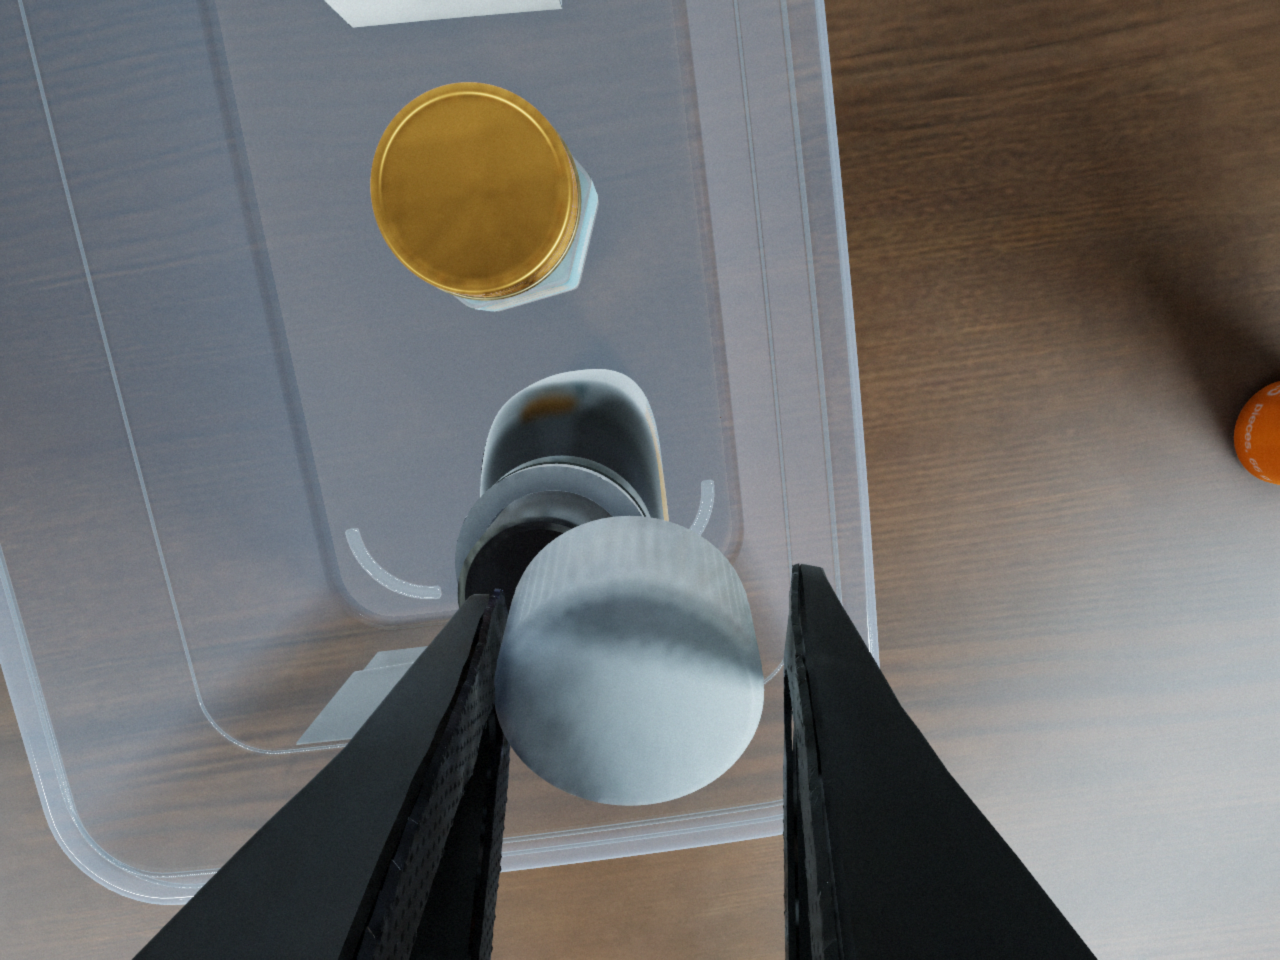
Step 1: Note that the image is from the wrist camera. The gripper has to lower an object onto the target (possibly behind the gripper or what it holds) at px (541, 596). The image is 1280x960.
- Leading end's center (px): (630, 623)
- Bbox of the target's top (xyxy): [457, 513, 625, 677]
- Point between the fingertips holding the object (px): (636, 637)
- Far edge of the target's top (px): (522, 675)
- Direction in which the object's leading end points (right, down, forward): [0.00, -0.38, 0.93]
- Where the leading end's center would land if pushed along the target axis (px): (631, 613)

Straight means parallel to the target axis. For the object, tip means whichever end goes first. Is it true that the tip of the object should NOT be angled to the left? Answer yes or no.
yes

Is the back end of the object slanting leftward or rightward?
It slants rightward.

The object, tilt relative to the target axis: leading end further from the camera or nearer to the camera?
Nearer

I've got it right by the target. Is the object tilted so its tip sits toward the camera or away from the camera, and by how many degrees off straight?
Tip toward the camera, 12°
